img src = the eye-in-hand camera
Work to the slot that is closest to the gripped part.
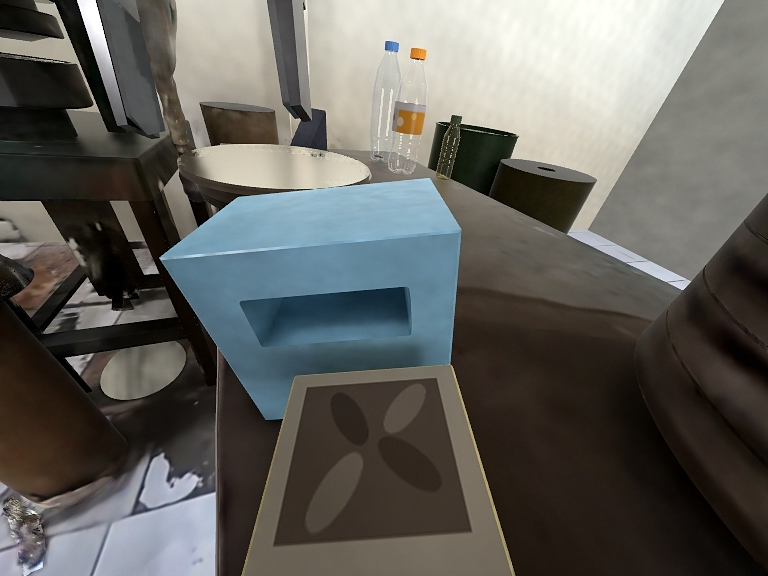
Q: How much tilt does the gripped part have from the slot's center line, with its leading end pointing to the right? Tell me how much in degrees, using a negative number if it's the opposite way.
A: -0.9
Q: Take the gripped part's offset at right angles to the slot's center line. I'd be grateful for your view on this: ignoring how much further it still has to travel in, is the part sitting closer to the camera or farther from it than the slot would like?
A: farther
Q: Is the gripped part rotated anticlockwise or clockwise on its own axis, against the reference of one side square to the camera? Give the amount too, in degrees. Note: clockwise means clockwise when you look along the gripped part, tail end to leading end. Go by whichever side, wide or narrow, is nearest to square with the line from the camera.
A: Anticlockwise, 4.0°
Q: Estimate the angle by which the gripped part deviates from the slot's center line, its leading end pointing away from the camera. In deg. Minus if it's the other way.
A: 0.1
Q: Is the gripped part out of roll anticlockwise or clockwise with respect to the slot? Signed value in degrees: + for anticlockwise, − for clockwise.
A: -1.6
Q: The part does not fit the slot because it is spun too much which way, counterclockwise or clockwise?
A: clockwise
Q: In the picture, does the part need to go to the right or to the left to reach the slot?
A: It needs to go to the left.
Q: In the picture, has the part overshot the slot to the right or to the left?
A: It has overshot to the right.
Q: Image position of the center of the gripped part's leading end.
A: [375, 385]
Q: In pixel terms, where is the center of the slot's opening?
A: [330, 319]
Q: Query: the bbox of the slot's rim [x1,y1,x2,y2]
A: [237, 286, 412, 347]
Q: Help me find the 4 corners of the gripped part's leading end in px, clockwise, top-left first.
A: [293, 374], [452, 362], [448, 396], [307, 406]
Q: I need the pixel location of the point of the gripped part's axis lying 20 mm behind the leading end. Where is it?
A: [376, 440]
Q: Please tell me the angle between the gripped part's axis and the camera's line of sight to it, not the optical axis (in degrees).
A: 55.6°
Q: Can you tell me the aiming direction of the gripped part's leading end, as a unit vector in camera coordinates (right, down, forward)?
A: [-0.04, -0.59, 0.81]
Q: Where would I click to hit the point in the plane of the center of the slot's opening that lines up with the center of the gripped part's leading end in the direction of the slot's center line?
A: [375, 358]
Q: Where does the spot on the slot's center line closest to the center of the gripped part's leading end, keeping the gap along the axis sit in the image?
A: [324, 345]
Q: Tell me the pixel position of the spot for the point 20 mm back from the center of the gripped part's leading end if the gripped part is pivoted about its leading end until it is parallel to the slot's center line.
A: [375, 440]
